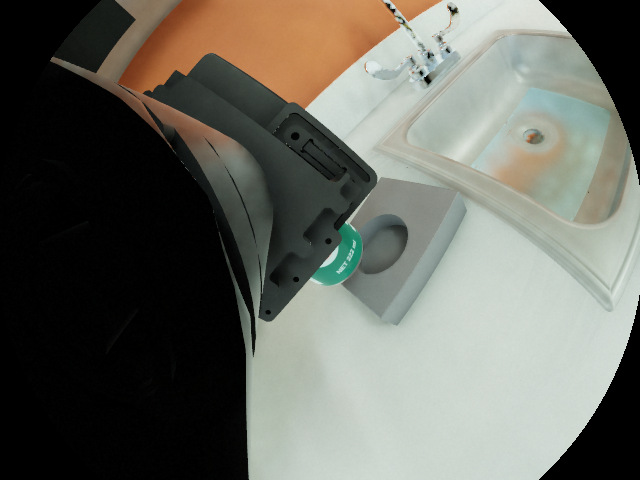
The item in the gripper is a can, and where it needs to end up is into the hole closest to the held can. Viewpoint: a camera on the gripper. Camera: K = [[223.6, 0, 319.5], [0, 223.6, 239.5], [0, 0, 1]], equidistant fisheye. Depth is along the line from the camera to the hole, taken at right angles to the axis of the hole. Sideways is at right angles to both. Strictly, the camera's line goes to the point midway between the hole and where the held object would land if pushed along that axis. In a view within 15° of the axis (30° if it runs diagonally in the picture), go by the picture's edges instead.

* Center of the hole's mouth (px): x=377, y=242
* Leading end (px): x=340, y=258
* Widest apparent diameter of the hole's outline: 68 px
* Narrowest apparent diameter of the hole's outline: 48 px
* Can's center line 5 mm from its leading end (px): x=336, y=256
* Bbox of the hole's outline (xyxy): [350, 214, 407, 274]
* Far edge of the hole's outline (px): x=359, y=230
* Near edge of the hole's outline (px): x=399, y=257
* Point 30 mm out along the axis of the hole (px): x=358, y=225
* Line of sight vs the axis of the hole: 44.6 deg
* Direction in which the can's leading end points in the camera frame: [0.69, 0.47, 0.56]
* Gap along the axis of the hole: 16.9 mm
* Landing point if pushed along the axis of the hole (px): x=351, y=266
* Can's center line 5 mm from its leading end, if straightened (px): x=336, y=256
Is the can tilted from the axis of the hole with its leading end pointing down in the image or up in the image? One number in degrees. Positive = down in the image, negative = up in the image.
-0.4
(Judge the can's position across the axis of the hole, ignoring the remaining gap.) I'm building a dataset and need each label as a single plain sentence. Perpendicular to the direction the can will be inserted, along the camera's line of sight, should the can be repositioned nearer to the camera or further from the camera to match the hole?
It should be repositioned nearer to the camera.
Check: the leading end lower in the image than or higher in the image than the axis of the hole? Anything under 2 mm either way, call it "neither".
Lower
